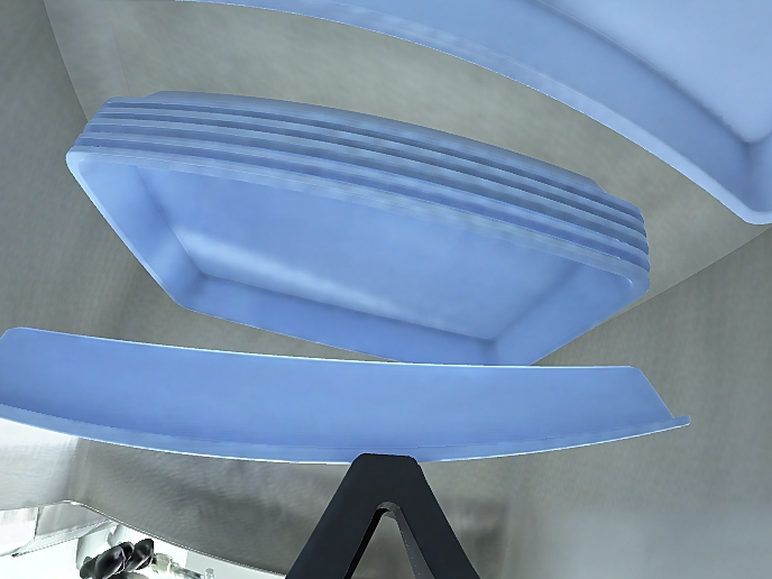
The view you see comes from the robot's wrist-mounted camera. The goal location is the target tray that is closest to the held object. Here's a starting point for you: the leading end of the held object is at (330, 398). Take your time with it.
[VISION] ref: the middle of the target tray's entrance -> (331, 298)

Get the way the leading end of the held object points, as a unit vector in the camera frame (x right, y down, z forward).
[-0.02, -0.93, 0.38]
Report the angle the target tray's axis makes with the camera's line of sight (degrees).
67.4°
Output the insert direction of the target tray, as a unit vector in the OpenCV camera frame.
[0.19, -0.89, 0.41]
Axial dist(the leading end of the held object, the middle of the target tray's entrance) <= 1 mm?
No
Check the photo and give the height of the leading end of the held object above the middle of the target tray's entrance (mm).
59 mm
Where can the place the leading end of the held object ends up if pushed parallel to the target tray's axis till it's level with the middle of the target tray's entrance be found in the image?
(356, 293)
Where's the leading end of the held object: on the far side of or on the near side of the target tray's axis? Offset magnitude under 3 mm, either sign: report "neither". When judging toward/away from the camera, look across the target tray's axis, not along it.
Near side
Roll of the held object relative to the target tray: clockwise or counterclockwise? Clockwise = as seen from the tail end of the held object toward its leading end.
Clockwise
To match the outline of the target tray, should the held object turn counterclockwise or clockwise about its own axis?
Counterclockwise
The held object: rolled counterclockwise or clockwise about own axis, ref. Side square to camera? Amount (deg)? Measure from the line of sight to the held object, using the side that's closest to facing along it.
Clockwise, 7.1°
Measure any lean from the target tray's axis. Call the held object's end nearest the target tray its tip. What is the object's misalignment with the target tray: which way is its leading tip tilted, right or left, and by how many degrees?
Left, 12.2 degrees
